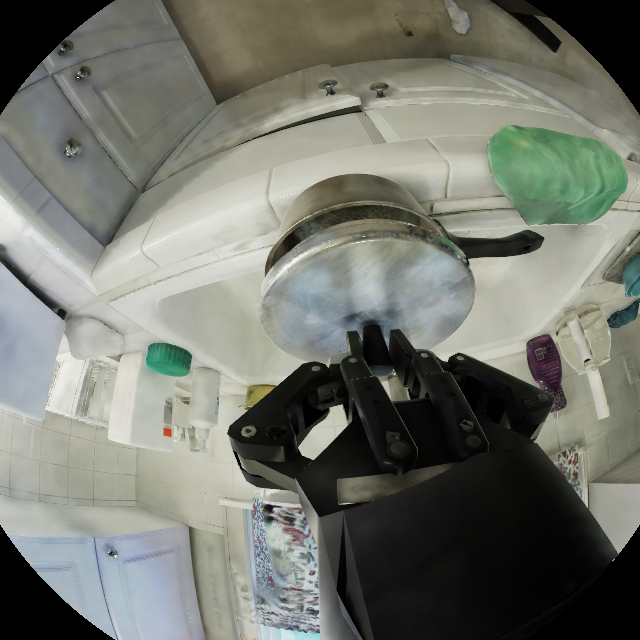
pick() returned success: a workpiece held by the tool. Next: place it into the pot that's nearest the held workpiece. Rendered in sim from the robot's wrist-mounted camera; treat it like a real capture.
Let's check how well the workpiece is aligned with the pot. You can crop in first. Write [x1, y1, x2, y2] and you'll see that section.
[240, 80, 560, 400]
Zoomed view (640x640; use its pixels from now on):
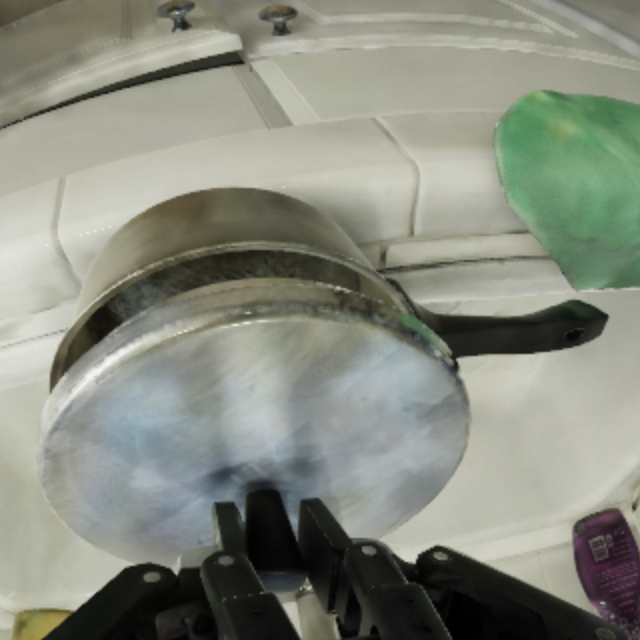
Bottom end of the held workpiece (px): [252, 434]
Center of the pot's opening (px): [241, 399]
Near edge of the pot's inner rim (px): [212, 253]
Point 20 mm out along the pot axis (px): [248, 438]
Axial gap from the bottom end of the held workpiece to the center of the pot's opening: 26.3 mm
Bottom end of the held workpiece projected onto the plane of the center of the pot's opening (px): [243, 380]
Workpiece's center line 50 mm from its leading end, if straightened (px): [272, 561]
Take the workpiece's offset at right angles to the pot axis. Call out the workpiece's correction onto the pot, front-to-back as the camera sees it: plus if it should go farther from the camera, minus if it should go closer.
+12.3 mm
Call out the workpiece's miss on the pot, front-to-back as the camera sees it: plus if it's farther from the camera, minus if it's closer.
-12.3 mm
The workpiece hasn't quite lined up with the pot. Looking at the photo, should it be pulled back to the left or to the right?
It should be pulled back to the left.
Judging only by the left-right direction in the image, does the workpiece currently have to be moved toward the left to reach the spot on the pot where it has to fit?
Yes
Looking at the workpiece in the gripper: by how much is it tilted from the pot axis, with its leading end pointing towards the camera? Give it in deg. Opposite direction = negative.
-5
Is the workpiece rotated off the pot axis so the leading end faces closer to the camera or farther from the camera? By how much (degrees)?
Farther, 5°
